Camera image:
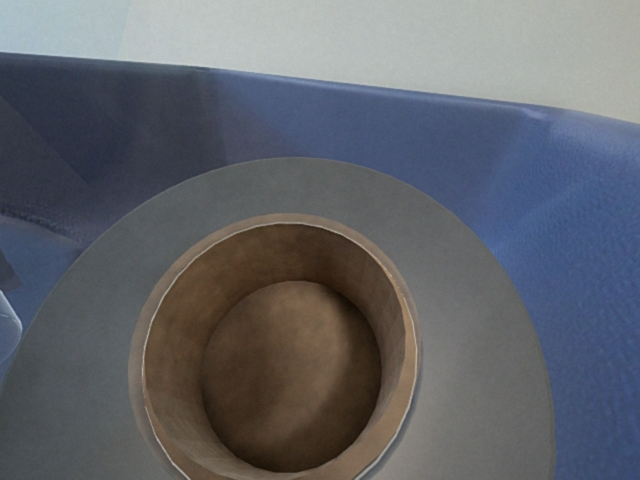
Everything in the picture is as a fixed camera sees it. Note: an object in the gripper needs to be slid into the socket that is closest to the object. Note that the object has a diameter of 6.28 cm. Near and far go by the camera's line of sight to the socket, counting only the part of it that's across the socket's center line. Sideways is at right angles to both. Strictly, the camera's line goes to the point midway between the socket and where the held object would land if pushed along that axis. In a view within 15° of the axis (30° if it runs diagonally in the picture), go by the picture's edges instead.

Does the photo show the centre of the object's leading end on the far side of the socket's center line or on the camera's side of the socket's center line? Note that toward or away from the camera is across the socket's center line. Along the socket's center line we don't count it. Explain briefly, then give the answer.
Leading end at [282, 335], socket at [276, 320]
Gap along the axis ≈ 5.0 mm
Pushed straight in, it lands at [285, 342]
Its miss has a component of 23.7 px towards the camera
Scale that way ≈ 3.88 px/mm
Offset = 23.7 / 3.88 = 6.1 mm
So: camera's side
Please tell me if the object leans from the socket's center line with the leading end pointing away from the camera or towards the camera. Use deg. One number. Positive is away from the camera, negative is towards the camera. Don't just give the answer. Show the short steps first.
Leading end at [282, 335]
30 mm back along its center line: [264, 290]
If it were straight, that would be at [258, 270]
The difference has a component of 20.3 px towards the camera
At about 5.96 px/mm, that's 20.3 / 5.96 = 3.4 mm
Its tail end leans asin(3.4 / 30) = 7° that way, so its leading end points away from the camera
So: 7
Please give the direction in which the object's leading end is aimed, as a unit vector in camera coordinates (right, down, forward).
[-0.02, 0.49, 0.87]
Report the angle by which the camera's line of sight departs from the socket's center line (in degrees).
22°
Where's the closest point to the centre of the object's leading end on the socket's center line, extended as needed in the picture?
[274, 312]
